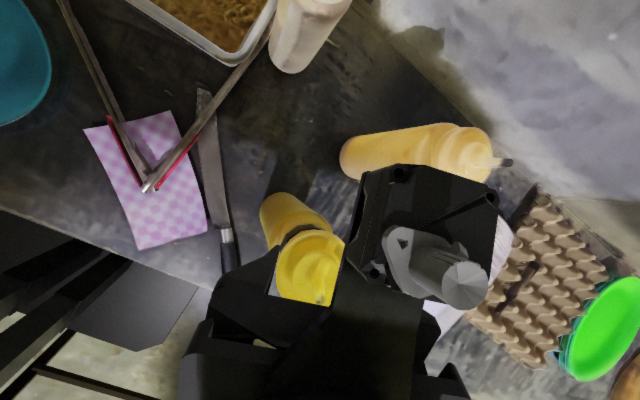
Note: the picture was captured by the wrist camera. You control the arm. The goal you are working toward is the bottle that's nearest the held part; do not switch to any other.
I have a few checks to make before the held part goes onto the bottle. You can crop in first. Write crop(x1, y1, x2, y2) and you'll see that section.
crop(250, 180, 410, 340)
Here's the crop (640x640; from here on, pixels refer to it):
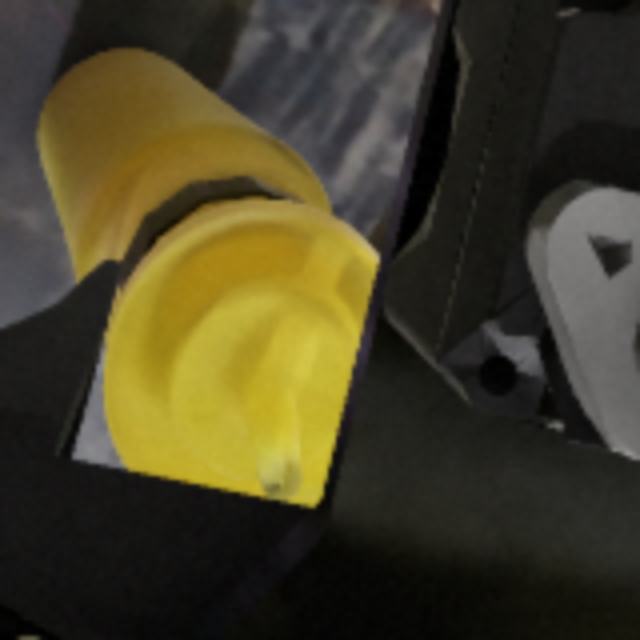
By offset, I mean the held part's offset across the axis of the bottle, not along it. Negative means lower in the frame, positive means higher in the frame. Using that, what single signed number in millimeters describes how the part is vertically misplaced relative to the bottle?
+5 mm
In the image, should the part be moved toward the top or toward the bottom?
Bottom
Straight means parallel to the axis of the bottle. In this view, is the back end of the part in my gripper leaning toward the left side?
Yes
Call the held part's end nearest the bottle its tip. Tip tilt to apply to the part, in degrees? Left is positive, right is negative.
+10°
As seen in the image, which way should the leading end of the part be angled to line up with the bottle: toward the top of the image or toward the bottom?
top
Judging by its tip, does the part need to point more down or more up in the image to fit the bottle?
up
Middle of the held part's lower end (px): (256, 347)
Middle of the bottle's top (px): (241, 302)
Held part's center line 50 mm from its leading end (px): (281, 470)
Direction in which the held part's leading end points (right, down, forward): [-0.09, -0.09, 0.99]
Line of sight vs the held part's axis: 20°
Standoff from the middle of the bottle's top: 36 mm
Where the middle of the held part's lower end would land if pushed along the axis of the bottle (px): (214, 283)
